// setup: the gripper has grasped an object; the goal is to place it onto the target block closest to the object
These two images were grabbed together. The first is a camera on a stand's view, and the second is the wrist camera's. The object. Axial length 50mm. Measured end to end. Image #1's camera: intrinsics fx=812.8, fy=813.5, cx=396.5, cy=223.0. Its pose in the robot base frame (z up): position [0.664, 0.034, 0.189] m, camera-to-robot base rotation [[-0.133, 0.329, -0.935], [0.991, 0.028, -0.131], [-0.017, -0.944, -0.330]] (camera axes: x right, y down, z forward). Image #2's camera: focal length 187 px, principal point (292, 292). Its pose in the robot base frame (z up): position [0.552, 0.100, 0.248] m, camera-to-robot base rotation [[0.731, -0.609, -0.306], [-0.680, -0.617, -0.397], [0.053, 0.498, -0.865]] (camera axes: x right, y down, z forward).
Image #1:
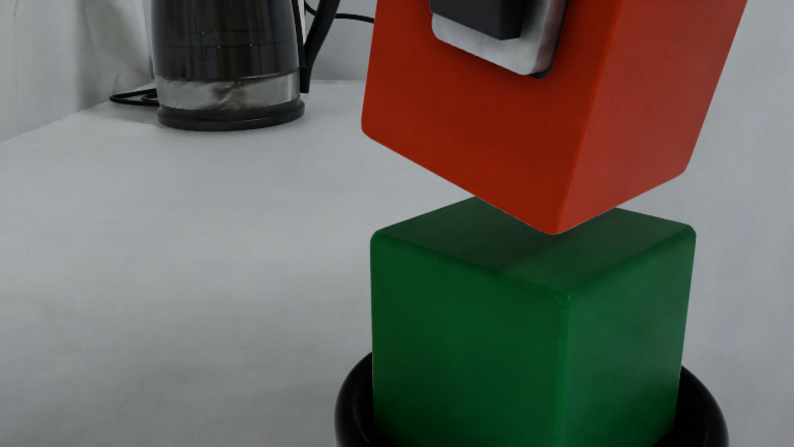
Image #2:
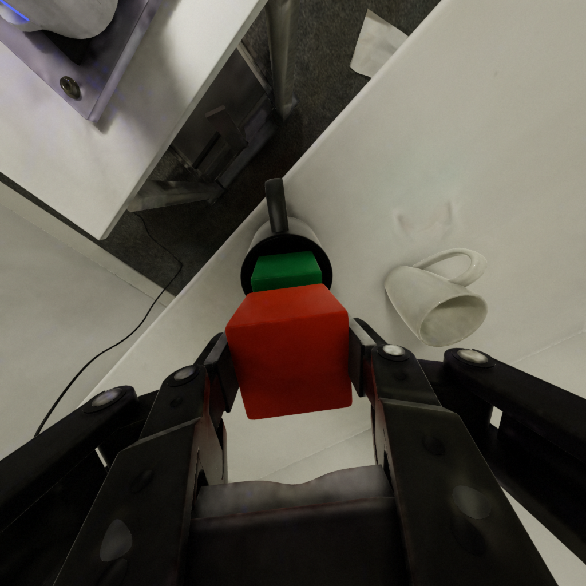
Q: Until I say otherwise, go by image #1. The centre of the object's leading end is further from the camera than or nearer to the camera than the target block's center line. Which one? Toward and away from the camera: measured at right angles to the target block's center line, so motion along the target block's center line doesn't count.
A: further

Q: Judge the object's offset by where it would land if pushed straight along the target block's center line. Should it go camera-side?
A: Yes.

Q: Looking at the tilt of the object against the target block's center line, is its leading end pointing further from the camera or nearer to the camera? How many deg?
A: 9° further

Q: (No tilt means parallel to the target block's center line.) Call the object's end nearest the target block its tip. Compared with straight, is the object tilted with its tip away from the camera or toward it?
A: It's tilted with its tip away from the camera.

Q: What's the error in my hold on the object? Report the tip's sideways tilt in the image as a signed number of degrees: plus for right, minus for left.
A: -11°

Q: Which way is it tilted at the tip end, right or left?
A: left

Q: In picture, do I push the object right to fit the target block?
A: Yes

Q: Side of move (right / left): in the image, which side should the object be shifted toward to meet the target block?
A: Right

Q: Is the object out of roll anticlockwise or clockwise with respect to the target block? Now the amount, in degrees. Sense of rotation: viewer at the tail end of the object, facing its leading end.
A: 1° anticlockwise

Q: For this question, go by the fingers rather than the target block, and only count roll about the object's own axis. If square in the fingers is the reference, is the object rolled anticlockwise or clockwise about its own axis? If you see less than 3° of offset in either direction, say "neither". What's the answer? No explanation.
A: neither

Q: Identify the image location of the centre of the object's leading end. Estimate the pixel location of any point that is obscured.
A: (524, 154)

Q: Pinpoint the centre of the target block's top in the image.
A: (533, 227)

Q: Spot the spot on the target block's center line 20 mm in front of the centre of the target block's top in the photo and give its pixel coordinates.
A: (537, 133)

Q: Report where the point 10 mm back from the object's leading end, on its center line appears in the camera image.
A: (535, 109)

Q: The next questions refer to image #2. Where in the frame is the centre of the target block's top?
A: (289, 305)

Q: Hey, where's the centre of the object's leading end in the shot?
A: (290, 321)

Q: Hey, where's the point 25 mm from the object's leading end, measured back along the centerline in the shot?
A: (291, 341)

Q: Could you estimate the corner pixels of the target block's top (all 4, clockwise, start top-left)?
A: (249, 279), (322, 271), (323, 327), (262, 334)

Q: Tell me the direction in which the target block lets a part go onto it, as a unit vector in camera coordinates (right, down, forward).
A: [-0.05, -0.50, 0.87]

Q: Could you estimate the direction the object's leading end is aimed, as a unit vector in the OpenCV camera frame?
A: [-0.04, -0.28, 0.96]

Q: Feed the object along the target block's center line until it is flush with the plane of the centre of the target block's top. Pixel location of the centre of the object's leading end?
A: (289, 309)

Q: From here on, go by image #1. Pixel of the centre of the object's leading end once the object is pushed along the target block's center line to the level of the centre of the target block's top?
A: (522, 223)

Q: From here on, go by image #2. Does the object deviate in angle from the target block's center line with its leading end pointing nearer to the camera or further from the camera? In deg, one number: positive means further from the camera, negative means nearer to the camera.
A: 14

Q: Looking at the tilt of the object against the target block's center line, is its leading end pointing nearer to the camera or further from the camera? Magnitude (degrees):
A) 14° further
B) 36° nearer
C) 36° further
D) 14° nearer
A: A
